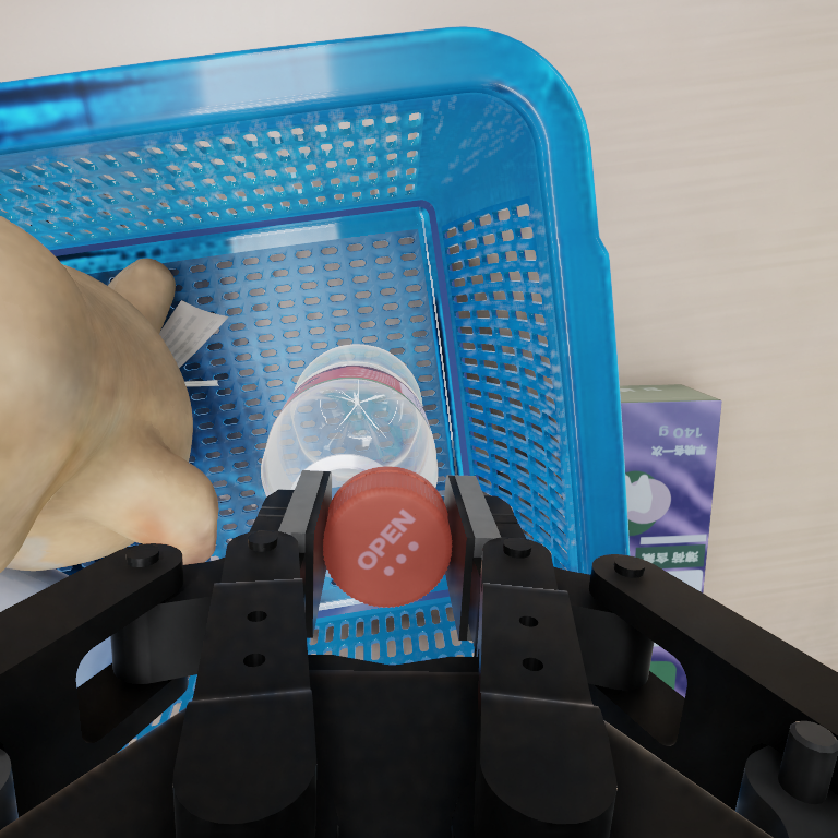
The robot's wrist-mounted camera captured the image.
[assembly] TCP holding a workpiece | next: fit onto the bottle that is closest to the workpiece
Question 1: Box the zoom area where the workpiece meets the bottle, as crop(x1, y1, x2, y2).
crop(230, 330, 550, 650)
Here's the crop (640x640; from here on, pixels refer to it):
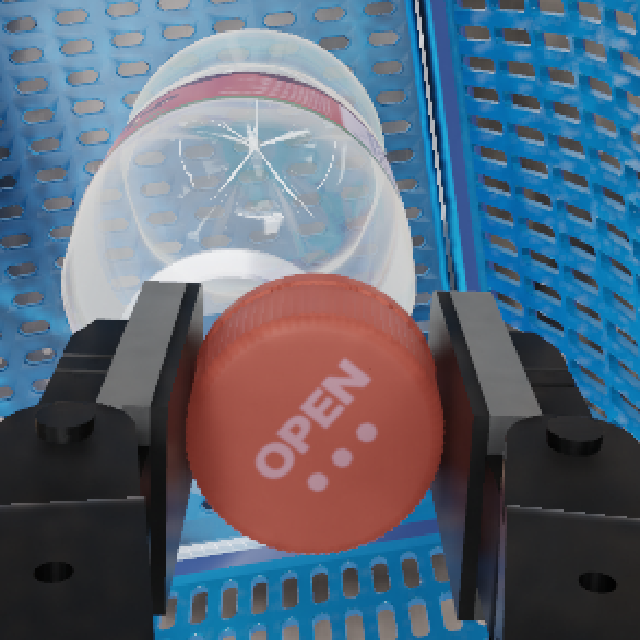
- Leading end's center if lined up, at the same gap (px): x=223, y=433
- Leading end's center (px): x=315, y=389
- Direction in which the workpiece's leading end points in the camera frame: [-0.05, -0.21, 0.98]
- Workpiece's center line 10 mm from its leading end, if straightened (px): x=316, y=424

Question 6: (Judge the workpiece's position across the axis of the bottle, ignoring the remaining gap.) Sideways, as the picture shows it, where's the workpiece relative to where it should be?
Too far right
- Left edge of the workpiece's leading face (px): x=192, y=385
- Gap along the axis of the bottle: 22.3 mm
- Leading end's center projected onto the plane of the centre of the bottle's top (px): x=311, y=325
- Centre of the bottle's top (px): x=231, y=364

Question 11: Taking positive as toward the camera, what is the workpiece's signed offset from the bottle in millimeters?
+5.8 mm

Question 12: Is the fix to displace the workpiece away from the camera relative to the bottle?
Yes
